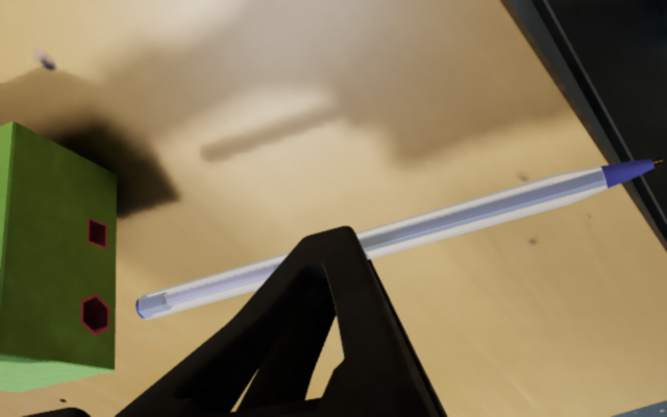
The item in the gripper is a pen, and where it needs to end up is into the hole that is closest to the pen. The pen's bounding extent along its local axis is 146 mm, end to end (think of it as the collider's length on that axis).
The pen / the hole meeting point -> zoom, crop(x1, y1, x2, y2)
crop(40, 237, 220, 417)
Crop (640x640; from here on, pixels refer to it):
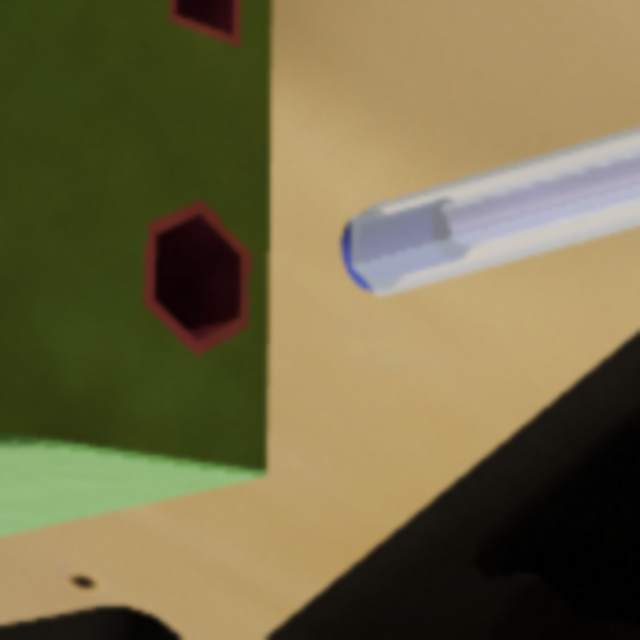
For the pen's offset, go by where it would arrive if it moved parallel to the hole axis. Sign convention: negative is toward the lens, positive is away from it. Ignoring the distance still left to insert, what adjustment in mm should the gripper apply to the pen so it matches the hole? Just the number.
1.7
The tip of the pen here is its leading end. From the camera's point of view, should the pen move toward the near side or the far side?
Toward the far side.
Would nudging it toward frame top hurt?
No
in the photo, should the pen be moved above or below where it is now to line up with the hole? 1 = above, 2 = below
1
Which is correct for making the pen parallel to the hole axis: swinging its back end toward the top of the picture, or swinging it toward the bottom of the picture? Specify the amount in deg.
1° down
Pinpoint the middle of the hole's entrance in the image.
(198, 277)
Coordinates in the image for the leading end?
(364, 258)
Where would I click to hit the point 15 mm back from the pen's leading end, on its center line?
(511, 216)
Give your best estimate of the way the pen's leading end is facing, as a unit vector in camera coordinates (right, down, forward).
[-0.90, 0.28, 0.33]
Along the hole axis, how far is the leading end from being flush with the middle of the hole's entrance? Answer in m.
0.0187 m
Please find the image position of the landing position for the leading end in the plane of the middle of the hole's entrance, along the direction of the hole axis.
(190, 303)
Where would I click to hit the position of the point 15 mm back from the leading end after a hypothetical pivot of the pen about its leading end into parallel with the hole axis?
(512, 219)
